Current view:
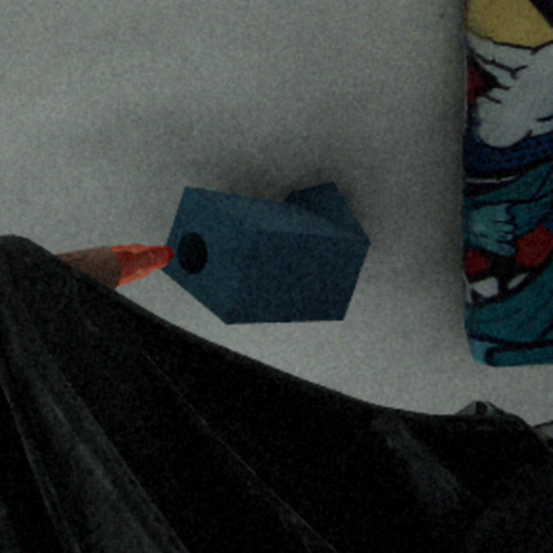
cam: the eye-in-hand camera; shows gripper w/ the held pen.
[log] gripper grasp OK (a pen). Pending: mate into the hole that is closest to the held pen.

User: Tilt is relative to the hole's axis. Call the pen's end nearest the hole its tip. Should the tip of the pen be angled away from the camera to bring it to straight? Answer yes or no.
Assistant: no
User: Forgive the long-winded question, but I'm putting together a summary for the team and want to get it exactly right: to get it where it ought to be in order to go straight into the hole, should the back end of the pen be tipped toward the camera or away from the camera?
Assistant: Away
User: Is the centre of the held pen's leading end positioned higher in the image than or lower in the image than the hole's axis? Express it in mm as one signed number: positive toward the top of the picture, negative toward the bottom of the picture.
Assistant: -0.3
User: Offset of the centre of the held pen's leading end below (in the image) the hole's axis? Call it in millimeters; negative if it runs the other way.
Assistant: +0.3
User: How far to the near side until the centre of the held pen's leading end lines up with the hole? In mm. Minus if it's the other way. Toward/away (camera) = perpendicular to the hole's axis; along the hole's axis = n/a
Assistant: -0.1
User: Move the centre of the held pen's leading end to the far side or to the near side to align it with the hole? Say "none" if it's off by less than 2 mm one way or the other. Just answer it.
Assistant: none
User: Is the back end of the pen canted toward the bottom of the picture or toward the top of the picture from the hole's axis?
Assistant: Down
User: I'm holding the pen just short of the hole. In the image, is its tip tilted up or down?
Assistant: Up
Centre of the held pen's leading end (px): (173, 252)
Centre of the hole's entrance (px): (192, 253)
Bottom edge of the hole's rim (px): (192, 274)
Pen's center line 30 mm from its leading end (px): (96, 269)
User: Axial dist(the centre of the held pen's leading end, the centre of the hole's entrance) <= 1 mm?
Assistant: No
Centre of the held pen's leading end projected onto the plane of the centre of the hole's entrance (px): (192, 254)
